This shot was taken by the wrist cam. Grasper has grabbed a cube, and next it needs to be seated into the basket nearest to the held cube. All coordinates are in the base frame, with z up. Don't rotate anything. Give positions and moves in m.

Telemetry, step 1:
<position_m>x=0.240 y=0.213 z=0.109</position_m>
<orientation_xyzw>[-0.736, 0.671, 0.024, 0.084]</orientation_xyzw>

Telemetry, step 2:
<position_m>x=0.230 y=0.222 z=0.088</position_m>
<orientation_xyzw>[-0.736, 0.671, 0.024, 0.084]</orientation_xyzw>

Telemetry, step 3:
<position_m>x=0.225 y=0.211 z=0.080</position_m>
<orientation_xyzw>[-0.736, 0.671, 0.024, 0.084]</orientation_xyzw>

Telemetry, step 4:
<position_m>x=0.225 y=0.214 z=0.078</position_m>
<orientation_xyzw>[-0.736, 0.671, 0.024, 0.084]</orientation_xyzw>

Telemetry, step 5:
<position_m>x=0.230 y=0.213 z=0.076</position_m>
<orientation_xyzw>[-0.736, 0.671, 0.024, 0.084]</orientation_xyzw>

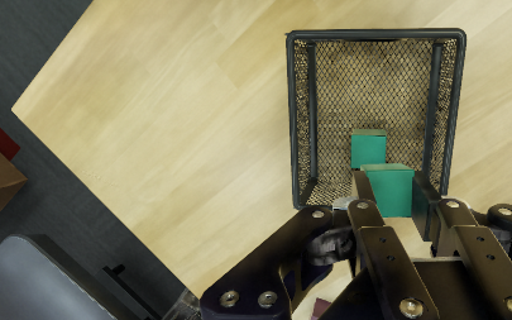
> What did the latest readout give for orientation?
[-0.736, 0.671, 0.024, 0.084]
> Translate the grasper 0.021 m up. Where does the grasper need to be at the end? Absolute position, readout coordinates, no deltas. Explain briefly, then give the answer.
Now at x=0.230 y=0.213 z=0.076
Move by x=0.000 y=0.000 z=0.021
x: 0.230 + 0.000 = 0.230
y: 0.213 + 0.000 = 0.213
z: 0.076 + 0.021 = 0.097
So: x=0.230 y=0.213 z=0.097
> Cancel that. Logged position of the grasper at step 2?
x=0.230 y=0.222 z=0.088
